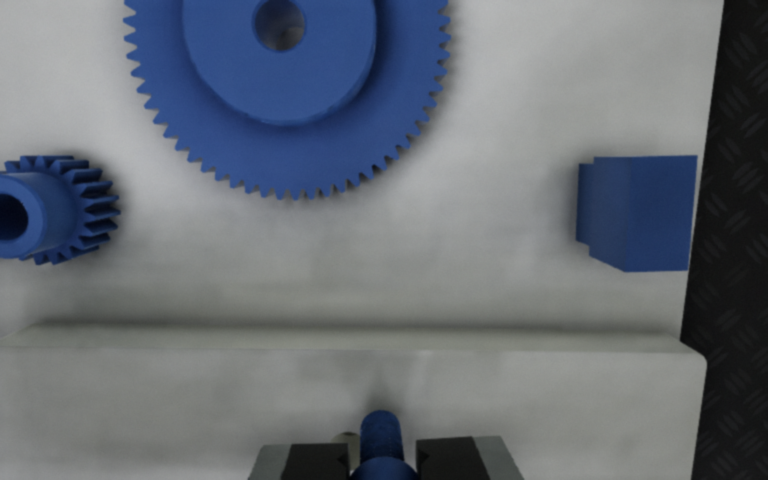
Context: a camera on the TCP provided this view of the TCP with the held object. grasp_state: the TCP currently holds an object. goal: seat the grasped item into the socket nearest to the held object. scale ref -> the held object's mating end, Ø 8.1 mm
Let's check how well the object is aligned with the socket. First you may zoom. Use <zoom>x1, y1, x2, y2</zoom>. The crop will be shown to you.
<zoom>290, 300, 470, 480</zoom>
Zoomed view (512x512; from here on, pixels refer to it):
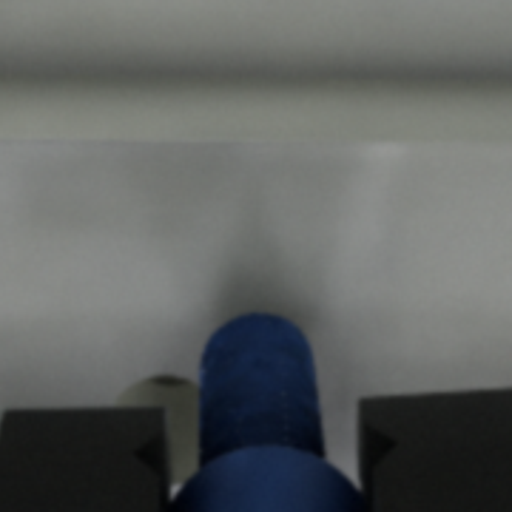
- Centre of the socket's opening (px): x=165, y=432
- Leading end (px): x=256, y=361
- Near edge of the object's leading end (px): x=258, y=308
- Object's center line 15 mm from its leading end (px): x=263, y=490
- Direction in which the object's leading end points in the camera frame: [-0.04, -0.16, 0.99]
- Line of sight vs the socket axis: 33°
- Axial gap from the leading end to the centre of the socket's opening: 3 mm
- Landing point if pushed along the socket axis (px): x=255, y=340
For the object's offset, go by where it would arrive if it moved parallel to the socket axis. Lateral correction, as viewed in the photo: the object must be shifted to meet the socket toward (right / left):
Left
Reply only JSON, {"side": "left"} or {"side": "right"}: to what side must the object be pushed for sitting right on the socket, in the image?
{"side": "left"}
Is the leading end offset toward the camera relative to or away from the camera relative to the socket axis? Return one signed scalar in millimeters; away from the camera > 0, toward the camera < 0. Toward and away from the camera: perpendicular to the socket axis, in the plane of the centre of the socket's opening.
-8
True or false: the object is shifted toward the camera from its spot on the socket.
True
